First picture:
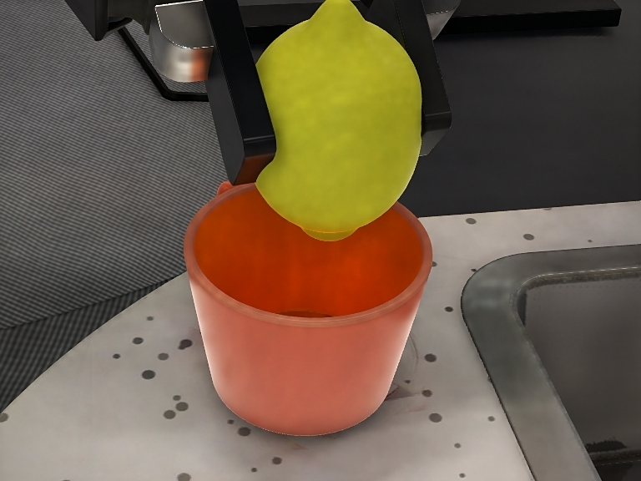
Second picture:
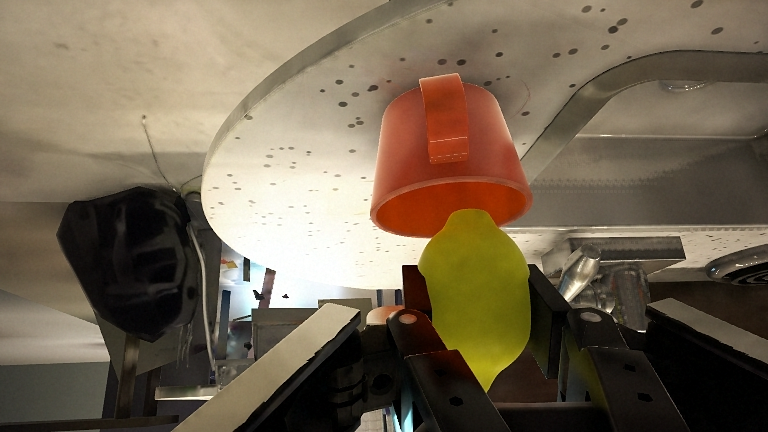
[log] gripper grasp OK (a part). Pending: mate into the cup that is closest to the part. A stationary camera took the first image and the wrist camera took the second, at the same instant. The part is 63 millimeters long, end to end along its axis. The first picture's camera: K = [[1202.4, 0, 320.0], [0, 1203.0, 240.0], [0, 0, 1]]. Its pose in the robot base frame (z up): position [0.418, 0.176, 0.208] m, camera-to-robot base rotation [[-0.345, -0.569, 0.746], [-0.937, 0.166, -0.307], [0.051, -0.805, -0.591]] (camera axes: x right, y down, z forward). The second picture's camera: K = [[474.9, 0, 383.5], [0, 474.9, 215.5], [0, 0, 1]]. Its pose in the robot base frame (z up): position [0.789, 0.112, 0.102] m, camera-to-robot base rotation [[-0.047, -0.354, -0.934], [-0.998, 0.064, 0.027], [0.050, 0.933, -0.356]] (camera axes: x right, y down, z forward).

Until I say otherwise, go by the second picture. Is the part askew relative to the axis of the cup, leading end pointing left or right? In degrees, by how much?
4° right
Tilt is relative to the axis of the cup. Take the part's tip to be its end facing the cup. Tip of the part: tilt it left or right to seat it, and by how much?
Left by 4°
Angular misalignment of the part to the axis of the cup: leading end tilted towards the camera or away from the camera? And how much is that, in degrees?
5° towards
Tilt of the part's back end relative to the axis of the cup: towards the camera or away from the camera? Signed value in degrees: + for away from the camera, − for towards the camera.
5
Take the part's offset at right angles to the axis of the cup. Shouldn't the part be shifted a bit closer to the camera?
No
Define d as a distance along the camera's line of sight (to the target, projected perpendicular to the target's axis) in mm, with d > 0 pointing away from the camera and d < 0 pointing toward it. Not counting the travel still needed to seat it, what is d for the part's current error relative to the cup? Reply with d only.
-3
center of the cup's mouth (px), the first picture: (308, 242)
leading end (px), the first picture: (328, 228)
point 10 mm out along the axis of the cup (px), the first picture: (310, 207)
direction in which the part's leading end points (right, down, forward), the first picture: [-0.03, 0.73, 0.68]
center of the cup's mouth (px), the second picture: (450, 213)
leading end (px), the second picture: (469, 210)
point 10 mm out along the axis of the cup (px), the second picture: (453, 240)
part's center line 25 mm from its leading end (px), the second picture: (472, 280)
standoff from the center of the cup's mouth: 0 mm
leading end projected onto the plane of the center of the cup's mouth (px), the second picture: (469, 209)
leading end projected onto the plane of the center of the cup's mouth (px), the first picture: (328, 229)
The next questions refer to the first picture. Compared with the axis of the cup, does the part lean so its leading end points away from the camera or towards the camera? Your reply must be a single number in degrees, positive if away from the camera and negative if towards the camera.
7
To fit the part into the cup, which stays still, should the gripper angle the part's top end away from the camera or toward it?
Angle the top end 7 degrees away from the camera.
